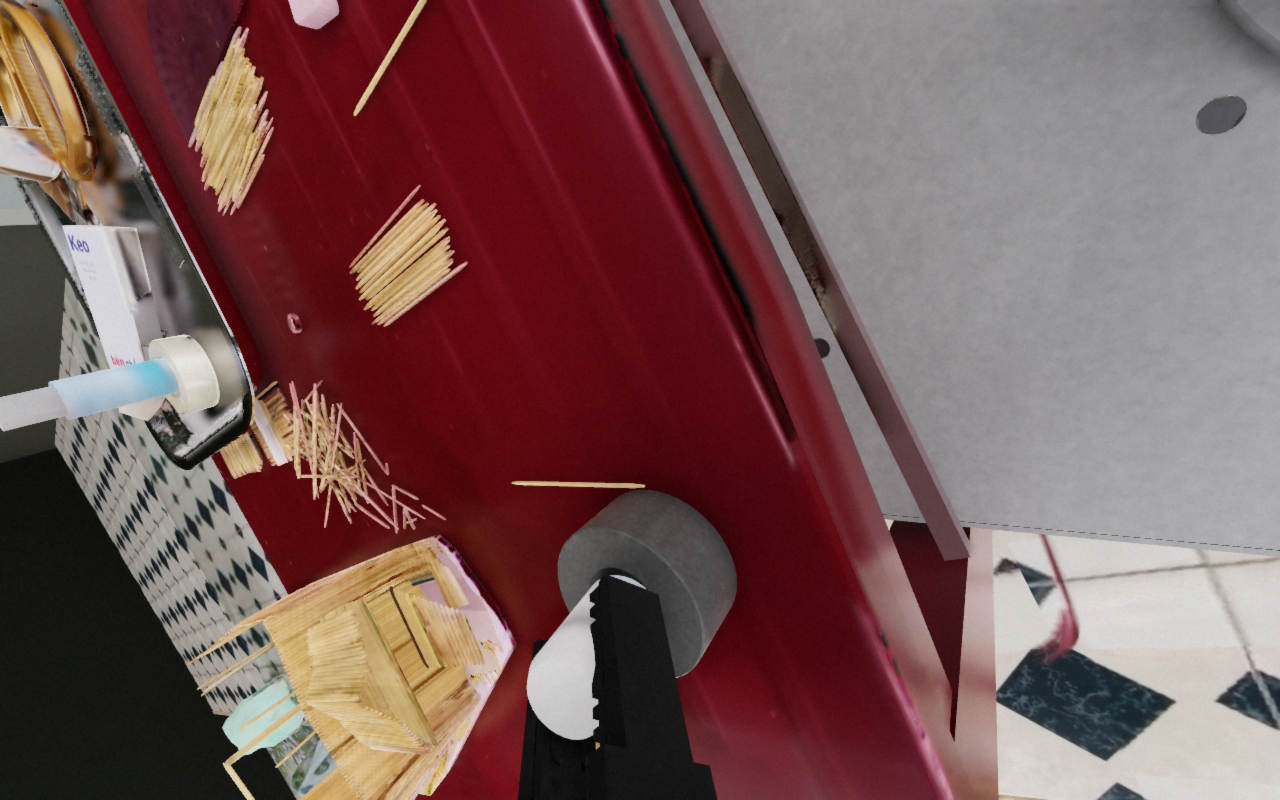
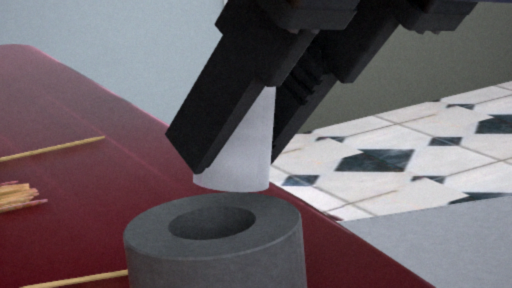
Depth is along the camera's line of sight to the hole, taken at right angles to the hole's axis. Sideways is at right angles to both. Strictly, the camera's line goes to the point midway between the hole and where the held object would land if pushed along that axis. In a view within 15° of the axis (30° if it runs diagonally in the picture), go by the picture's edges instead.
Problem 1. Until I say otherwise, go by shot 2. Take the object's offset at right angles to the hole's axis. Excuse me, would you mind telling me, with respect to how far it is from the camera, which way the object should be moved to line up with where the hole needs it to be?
Nearer the camera

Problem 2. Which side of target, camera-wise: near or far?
Far.

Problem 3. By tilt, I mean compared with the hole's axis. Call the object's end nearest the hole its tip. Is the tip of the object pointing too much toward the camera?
Yes

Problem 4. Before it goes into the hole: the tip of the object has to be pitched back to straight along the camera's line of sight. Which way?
Away from the lens

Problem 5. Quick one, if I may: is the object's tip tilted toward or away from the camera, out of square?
Toward

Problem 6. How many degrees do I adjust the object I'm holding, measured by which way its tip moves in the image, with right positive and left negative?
11°

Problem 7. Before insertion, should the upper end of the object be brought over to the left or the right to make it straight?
left

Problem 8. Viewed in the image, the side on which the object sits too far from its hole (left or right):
Right
